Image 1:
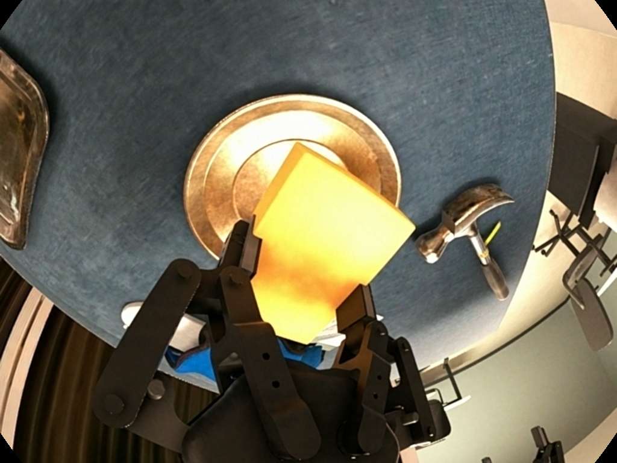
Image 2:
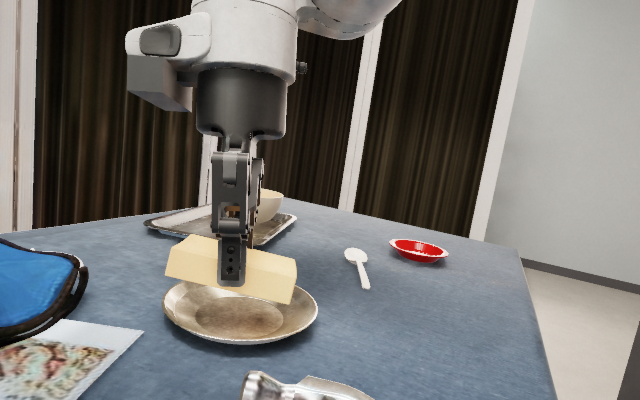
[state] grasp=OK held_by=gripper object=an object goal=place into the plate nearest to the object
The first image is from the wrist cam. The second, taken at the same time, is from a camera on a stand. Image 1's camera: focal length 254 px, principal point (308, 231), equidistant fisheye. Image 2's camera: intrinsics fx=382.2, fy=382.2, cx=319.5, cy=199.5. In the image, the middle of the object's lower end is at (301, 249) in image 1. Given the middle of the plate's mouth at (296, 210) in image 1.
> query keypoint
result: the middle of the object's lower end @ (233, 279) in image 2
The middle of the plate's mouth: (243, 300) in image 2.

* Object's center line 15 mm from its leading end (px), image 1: (305, 265)
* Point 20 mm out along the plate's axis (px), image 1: (300, 231)
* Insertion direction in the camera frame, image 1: [-0.14, -0.63, 0.76]
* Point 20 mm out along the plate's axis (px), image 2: (245, 279)
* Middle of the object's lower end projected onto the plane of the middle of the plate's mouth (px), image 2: (231, 302)
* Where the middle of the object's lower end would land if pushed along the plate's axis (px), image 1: (297, 226)

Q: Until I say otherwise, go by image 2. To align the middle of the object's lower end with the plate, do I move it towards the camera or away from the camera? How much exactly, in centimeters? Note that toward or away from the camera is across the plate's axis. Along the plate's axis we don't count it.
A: 0.6 cm away

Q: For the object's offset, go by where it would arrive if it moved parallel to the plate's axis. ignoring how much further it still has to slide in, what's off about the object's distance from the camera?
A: it's too close

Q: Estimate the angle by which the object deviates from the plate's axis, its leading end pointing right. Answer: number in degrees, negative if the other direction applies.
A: -8

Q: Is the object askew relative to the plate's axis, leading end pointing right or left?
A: Left

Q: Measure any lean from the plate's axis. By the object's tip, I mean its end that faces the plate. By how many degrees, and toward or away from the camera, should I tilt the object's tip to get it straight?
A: 5 degrees, away from the camera.

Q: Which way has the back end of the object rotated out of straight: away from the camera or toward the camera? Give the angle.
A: Away from the camera, 5°

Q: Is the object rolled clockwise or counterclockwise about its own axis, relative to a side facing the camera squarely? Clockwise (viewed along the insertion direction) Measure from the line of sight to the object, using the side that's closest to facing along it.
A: Clockwise

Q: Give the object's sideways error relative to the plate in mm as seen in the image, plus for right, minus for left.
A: -10 mm

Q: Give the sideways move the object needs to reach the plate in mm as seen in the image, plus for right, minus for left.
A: +10 mm
